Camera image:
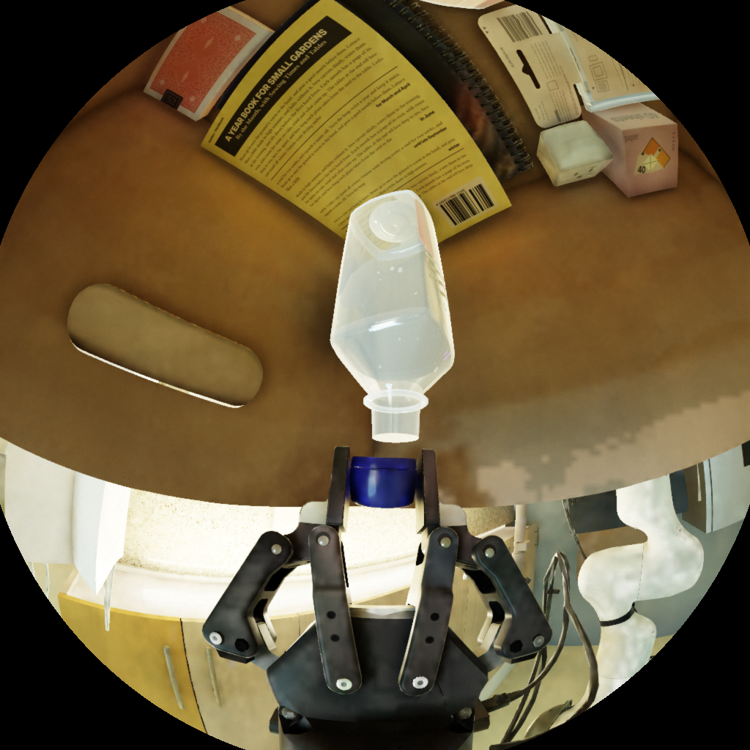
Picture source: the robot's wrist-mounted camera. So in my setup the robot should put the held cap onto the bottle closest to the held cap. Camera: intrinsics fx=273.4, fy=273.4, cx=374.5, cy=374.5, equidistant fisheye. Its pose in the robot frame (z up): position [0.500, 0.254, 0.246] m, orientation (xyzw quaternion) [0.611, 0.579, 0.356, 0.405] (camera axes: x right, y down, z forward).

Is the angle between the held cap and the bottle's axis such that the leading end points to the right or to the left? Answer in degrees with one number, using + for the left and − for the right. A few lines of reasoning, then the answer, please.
Leading end at [383, 457]
20 mm back along its center line: [382, 499]
If it were straight, that would be at [382, 499]
The difference has a component of 0.6 px to the left
At about 2.17 px/mm, that's 0.6 / 2.17 = 0.3 mm
Its back end leans asin(0.3 / 20) = 1° that way, so its leading end points to the right
=> -1
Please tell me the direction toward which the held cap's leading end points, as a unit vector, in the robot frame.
[-0.12, 0.02, -0.99]
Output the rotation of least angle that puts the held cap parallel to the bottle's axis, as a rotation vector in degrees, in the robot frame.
[-1, -7, 0]
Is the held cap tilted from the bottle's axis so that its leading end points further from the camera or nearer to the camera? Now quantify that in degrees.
nearer, 7°
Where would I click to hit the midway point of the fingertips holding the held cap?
[383, 455]
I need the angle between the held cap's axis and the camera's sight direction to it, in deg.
90°
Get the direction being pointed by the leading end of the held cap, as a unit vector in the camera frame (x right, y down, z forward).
[0.04, -0.95, 0.30]
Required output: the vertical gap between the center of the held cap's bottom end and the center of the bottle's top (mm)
10.1 mm
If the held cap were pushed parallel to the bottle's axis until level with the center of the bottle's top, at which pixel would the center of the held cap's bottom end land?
[384, 436]
